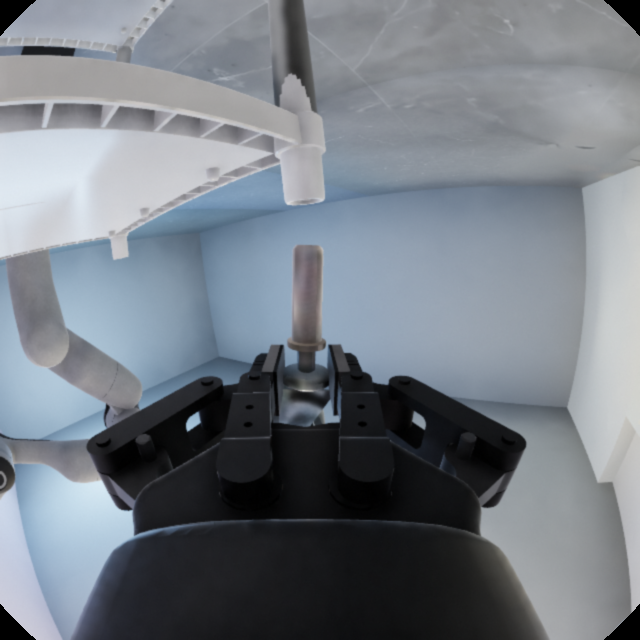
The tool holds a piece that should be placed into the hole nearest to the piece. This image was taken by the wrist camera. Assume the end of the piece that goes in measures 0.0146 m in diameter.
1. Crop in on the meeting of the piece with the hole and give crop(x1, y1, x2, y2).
crop(160, 100, 390, 330)
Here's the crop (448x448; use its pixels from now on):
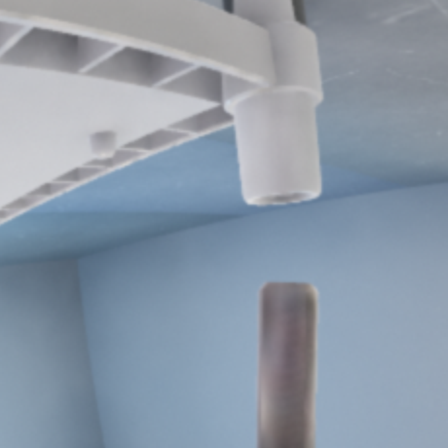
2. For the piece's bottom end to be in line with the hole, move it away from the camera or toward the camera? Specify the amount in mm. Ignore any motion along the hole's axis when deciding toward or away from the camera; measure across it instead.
Can't tell exactly from this view: probably between 3 mm toward and 11 mm away. I'd look again from closer, or from another side.
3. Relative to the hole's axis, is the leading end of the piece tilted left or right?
right
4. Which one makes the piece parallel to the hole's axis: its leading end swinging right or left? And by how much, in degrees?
7.8° left
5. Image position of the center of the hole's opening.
[282, 198]
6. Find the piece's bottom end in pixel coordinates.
[288, 282]
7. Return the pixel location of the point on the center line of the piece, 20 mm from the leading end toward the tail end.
[285, 364]
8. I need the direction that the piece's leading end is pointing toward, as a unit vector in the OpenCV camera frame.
[0.04, -0.97, -0.23]
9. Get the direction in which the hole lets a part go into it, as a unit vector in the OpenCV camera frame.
[-0.10, -0.96, -0.25]
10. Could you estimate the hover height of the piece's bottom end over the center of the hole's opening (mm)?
22
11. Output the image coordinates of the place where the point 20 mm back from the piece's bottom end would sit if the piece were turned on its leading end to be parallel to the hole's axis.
[296, 363]
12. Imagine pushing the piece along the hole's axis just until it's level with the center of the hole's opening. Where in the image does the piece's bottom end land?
[279, 193]
